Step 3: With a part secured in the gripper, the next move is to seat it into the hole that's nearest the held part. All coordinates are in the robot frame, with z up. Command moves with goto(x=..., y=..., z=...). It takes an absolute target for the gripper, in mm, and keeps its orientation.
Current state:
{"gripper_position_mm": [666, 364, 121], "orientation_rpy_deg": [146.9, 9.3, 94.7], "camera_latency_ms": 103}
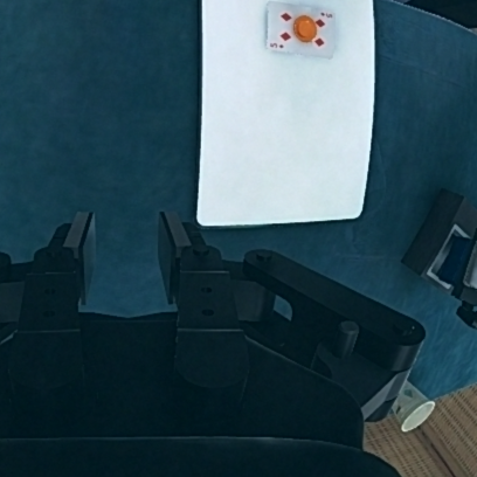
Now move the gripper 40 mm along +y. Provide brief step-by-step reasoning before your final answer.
Now at [666, 364, 121]
Move by [0, 40, 0]
x: 666 + 0 = 666
y: 364 + 40 = 404
z: 121 + 0 = 121
Final answer: goto(x=666, y=404, z=121)
